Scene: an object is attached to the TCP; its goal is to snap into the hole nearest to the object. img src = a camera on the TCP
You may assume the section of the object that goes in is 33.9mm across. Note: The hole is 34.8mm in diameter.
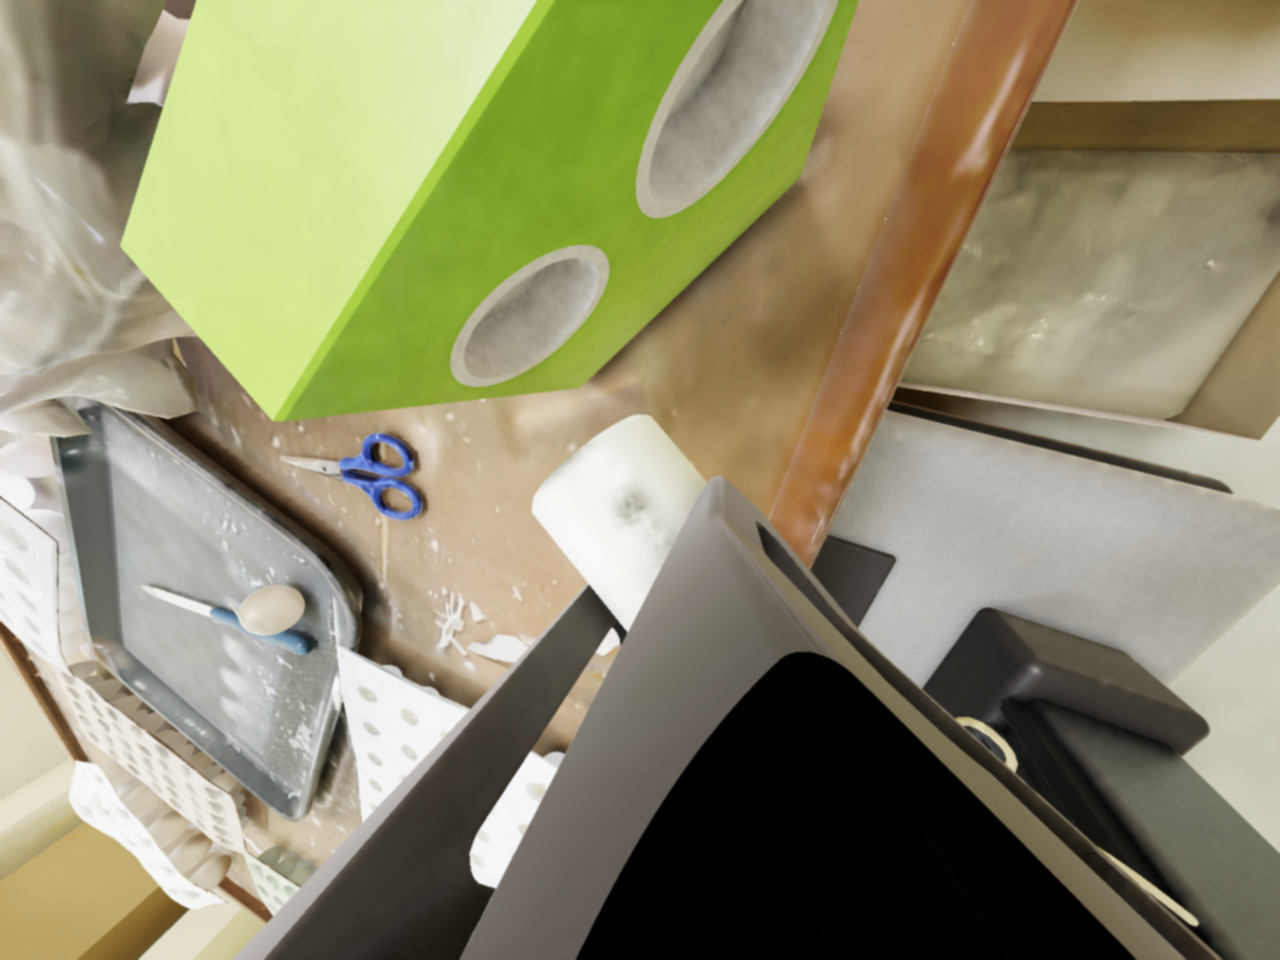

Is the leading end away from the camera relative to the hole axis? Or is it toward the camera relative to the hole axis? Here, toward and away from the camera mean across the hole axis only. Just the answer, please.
away
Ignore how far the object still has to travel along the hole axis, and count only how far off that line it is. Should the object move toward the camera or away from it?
toward
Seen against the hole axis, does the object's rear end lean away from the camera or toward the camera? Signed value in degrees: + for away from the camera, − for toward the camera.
-8
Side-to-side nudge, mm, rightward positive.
9.5 mm
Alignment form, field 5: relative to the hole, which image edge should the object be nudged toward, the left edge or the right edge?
Right edge
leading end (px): (590,460)
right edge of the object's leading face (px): (647,413)
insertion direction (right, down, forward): [-0.62, -0.78, -0.07]
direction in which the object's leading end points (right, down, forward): [-0.64, -0.77, 0.07]
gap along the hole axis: 29.8 mm
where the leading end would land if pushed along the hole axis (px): (504,355)
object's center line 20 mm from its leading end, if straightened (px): (644,528)
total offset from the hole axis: 9.8 mm
